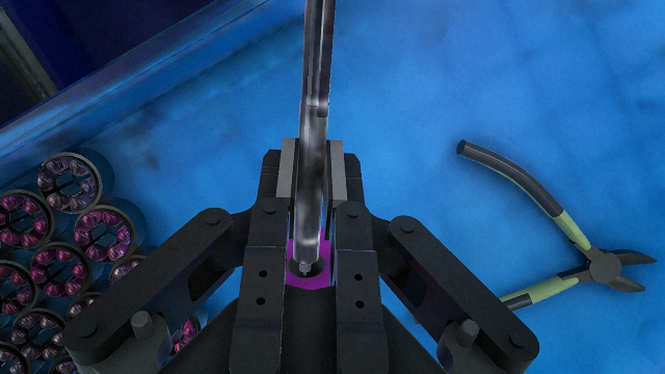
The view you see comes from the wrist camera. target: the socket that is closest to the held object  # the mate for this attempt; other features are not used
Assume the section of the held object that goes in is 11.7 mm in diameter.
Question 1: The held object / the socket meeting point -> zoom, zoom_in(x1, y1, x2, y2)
zoom_in(240, 190, 400, 350)
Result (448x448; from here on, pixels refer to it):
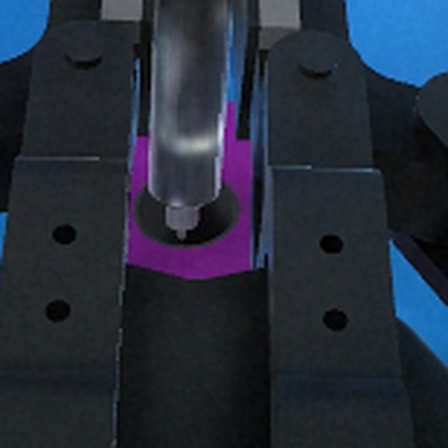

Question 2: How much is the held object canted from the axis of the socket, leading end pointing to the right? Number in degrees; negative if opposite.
-4

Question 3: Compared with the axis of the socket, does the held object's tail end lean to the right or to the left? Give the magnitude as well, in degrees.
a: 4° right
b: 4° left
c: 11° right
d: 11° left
a

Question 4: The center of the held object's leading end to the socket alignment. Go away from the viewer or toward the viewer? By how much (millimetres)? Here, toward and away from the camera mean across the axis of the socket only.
8.4 mm away

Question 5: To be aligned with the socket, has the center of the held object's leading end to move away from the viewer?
Yes

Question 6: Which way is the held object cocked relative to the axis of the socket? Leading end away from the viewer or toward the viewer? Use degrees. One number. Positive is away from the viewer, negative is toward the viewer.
-12

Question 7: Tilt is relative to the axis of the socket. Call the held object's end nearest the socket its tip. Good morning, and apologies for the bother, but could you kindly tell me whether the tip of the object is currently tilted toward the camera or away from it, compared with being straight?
Toward

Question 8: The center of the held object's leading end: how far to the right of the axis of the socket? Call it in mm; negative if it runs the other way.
-1.1

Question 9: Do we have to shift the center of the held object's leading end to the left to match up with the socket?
No

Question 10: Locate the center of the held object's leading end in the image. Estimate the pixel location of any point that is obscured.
(180, 238)

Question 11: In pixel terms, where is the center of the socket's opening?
(186, 208)

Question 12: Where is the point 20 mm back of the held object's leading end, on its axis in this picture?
(186, 135)

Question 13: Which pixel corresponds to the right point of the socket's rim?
(236, 206)

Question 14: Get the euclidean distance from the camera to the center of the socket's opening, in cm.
23.5 cm

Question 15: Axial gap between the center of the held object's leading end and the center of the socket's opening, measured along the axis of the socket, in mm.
1.8 mm

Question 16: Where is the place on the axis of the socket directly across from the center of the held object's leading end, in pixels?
(186, 201)

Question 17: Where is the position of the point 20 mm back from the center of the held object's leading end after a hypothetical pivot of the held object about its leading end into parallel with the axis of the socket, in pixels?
(178, 150)

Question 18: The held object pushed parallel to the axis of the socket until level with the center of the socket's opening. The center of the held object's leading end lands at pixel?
(181, 245)
